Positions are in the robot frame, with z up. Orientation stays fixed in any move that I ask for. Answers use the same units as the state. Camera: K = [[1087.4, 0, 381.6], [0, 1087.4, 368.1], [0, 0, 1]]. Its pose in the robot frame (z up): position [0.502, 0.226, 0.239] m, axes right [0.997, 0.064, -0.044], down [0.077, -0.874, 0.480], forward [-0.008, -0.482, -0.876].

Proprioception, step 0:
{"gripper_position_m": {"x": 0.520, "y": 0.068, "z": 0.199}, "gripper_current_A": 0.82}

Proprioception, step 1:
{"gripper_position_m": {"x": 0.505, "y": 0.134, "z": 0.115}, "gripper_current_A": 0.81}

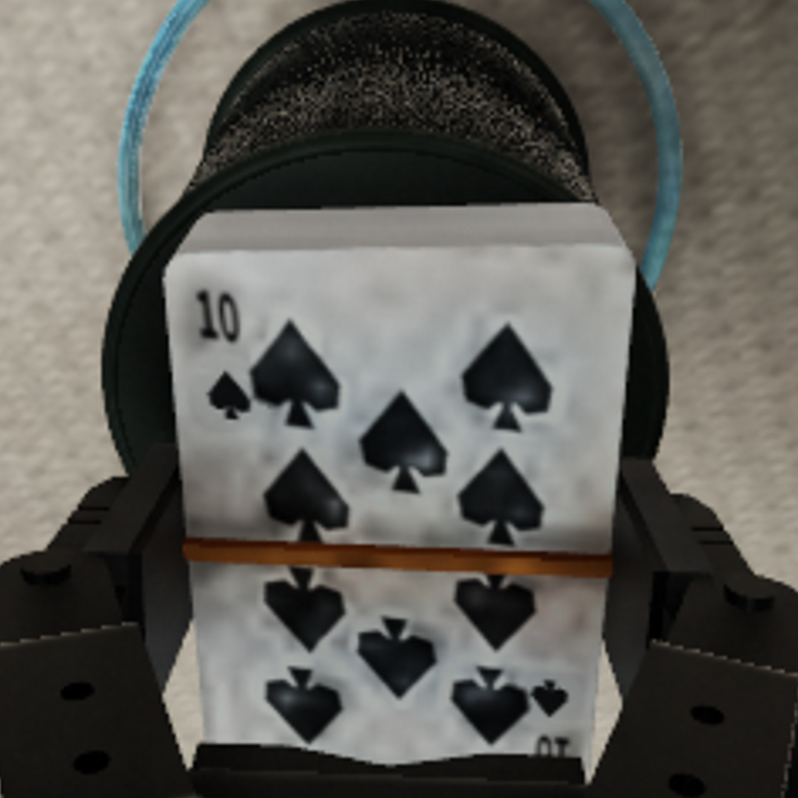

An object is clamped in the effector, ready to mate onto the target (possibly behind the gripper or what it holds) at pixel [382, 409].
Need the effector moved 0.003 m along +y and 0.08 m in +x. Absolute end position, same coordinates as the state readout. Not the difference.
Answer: {"x": 0.585, "y": 0.137, "z": 0.115}
